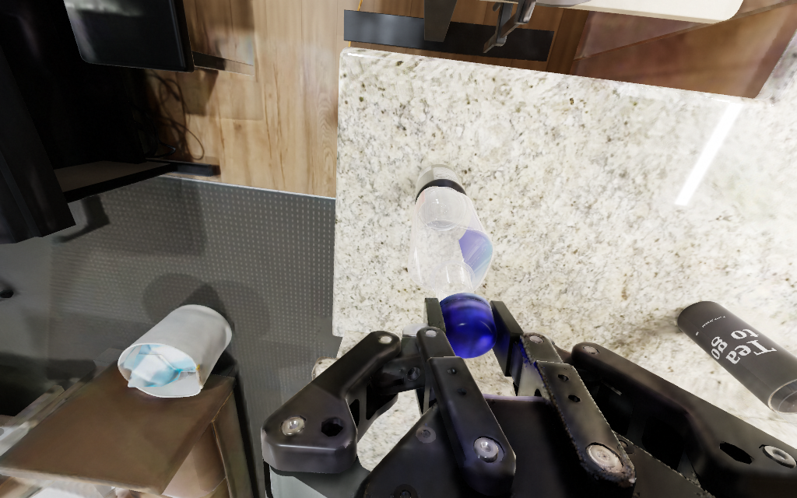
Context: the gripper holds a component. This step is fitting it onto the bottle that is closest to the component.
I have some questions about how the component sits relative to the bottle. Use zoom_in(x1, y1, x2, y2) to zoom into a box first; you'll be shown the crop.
zoom_in(390, 210, 540, 360)
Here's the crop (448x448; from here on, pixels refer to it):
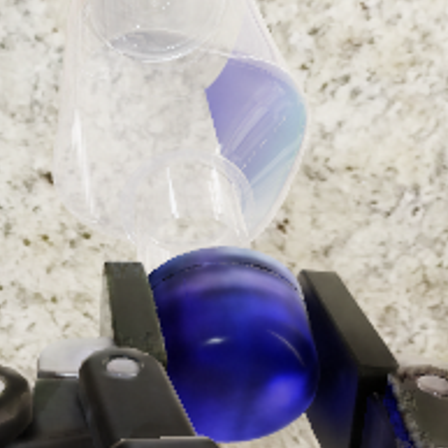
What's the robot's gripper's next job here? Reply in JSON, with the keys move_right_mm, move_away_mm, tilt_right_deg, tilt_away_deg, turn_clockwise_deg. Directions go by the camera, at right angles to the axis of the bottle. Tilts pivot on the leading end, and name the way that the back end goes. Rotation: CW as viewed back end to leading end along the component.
{"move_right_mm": -2.7, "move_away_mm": 12.4, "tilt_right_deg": 0, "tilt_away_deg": -9, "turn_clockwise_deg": 0}
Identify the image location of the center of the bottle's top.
[194, 257]
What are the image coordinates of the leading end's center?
[216, 306]
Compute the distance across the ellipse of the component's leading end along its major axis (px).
170
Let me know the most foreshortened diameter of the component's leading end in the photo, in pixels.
116
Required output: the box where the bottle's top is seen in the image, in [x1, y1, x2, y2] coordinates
[136, 208, 252, 303]
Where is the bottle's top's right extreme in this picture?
[252, 248]
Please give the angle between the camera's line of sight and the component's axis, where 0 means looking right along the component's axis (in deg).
47
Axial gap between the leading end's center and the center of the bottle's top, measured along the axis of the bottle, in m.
0.034 m
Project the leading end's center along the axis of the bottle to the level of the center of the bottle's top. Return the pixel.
[198, 208]
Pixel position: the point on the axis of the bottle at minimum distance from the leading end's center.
[211, 361]
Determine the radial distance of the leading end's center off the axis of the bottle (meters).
0.013
